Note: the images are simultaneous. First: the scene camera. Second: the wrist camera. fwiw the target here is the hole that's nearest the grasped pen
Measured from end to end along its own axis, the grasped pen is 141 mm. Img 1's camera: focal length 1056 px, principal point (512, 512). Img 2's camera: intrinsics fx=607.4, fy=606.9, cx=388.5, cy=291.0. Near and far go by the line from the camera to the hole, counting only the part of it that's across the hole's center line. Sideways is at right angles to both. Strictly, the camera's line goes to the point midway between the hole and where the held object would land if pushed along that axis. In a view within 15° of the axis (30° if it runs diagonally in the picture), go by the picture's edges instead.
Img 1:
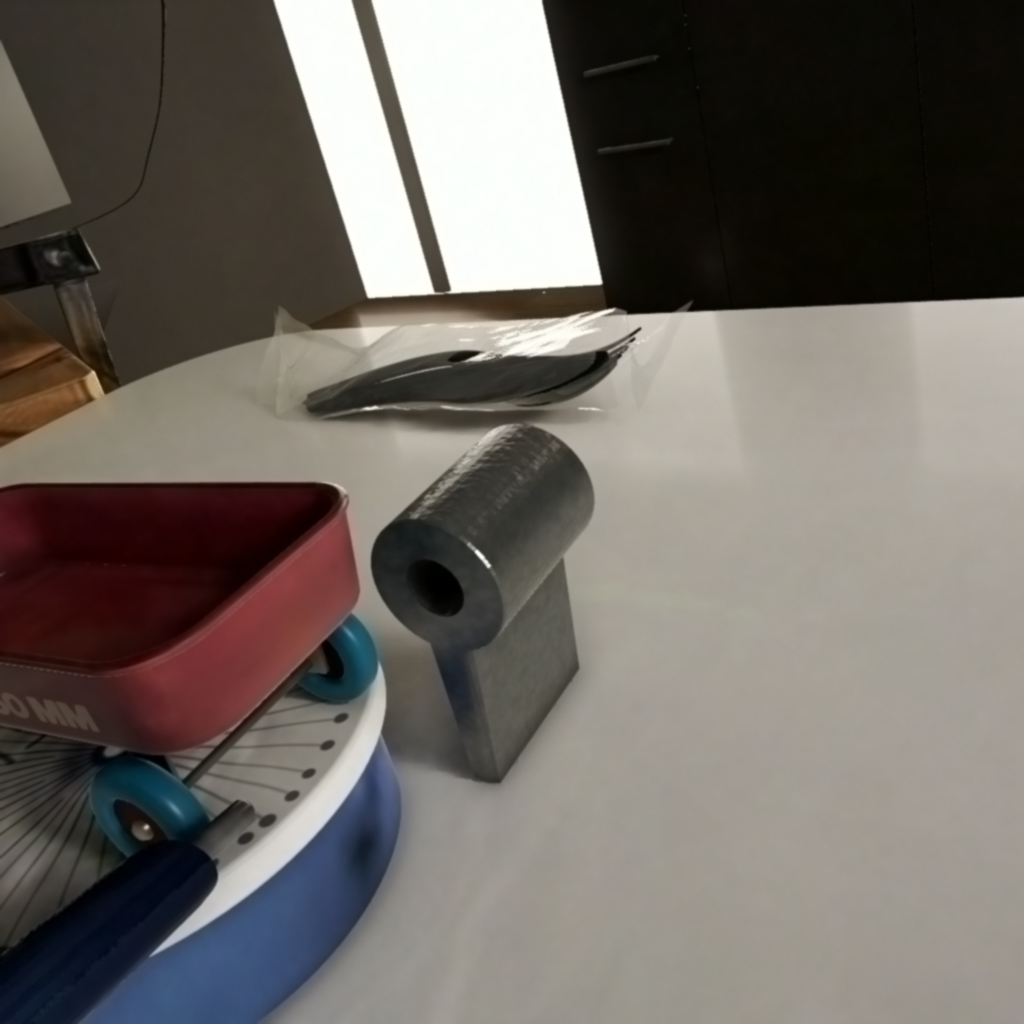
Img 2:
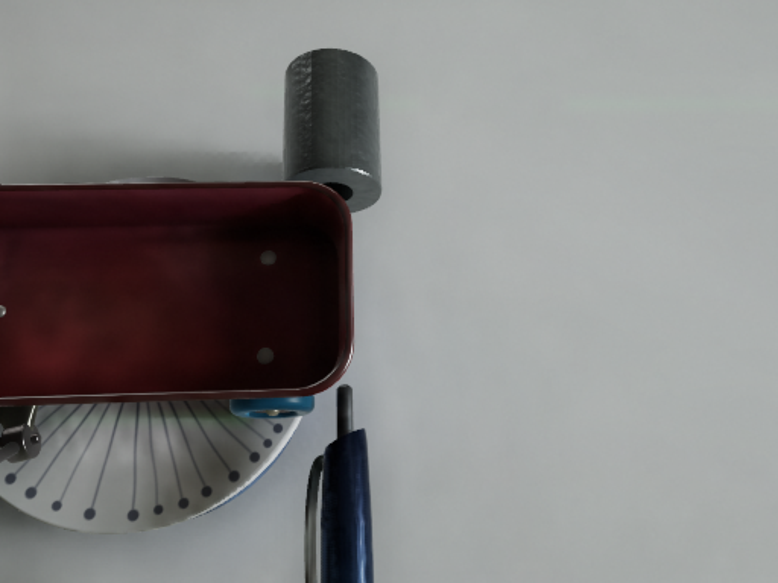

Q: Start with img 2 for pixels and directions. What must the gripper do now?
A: Tilt the grasped pen's back end 8 degrees to the far side, pivoting on its leading end. Move the grasped pen 2.9 mm left. Then guide it straight in.
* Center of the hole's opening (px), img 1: (435, 588)
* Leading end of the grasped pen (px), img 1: (249, 807)
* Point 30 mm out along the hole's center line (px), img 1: (336, 693)
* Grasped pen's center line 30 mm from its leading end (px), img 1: (73, 961)
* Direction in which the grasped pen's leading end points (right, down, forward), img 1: [0.49, -0.38, 0.79]
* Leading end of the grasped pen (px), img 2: (344, 385)
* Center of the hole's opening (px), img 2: (332, 193)
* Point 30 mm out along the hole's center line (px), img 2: (332, 294)
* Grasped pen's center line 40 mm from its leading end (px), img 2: (347, 557)
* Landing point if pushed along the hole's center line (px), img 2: (342, 193)
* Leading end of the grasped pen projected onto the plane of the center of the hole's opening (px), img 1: (448, 591)
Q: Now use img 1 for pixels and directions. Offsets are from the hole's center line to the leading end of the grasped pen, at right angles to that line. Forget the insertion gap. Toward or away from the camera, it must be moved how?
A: Away from the camera
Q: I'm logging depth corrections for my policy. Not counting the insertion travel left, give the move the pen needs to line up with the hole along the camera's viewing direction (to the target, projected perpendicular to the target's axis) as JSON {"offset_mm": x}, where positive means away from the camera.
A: {"offset_mm": 2.0}
